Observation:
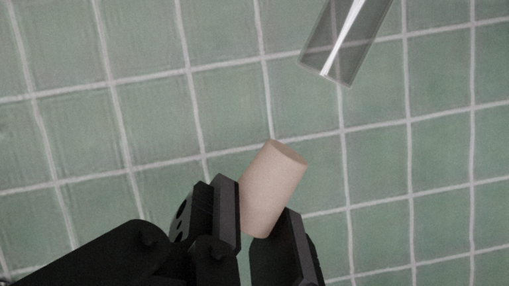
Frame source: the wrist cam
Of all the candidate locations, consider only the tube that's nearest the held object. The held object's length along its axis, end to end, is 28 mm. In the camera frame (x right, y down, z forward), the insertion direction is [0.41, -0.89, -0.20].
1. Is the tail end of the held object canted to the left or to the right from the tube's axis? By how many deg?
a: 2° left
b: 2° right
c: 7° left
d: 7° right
c
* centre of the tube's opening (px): (322, 76)
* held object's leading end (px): (288, 151)
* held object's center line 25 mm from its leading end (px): (247, 214)
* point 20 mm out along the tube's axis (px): (295, 133)
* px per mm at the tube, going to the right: 3.2
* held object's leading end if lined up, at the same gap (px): (287, 148)
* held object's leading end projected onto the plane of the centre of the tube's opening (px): (323, 78)
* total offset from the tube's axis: 4 mm
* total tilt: 7°
